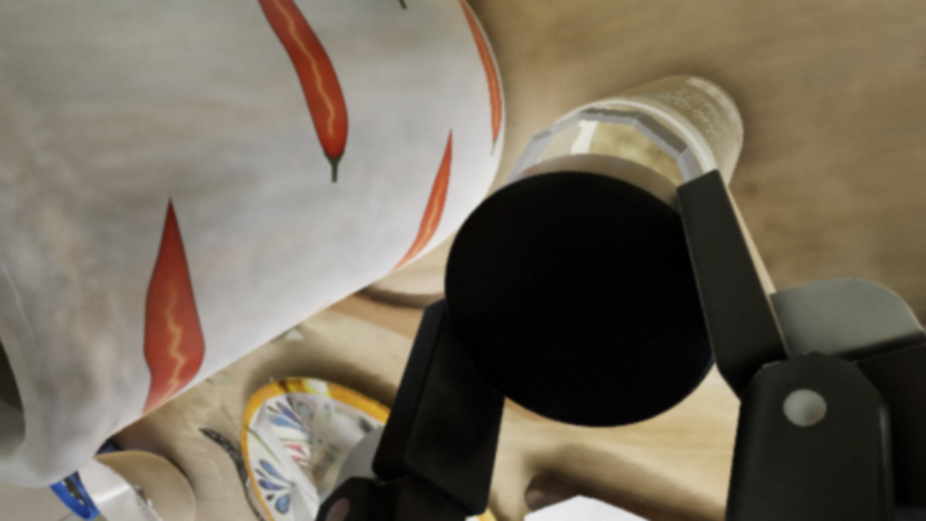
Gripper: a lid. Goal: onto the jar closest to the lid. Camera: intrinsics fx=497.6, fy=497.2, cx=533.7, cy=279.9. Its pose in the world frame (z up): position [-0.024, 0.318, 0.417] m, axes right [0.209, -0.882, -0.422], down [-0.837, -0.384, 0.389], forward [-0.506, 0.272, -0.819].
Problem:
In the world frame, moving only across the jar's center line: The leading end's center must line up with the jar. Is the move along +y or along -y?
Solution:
+y

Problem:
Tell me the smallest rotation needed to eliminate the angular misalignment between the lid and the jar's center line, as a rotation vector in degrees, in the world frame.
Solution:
[-7, -2, 0]

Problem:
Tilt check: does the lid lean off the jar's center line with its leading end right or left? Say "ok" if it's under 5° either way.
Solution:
Left

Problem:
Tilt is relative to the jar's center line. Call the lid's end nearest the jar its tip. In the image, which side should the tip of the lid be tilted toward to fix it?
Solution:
Right

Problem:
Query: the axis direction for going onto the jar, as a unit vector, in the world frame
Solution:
[0.00, 0.00, -1.00]

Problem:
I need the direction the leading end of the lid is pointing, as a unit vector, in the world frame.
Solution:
[-0.03, 0.12, -0.99]

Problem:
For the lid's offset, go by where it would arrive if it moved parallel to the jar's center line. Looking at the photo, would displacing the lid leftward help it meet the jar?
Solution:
Yes

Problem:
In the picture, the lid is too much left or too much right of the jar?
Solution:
Too much right

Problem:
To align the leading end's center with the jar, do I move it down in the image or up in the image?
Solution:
Up
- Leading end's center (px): (587, 283)
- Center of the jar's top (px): (595, 219)
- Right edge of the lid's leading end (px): (724, 301)
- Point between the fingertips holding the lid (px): (581, 271)
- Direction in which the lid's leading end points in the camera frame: [0.31, -0.41, 0.86]
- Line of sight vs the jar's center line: 25°
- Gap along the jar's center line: 14.8 mm
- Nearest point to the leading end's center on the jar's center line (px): (570, 241)
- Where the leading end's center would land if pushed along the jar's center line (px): (610, 256)
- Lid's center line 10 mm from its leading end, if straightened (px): (569, 305)
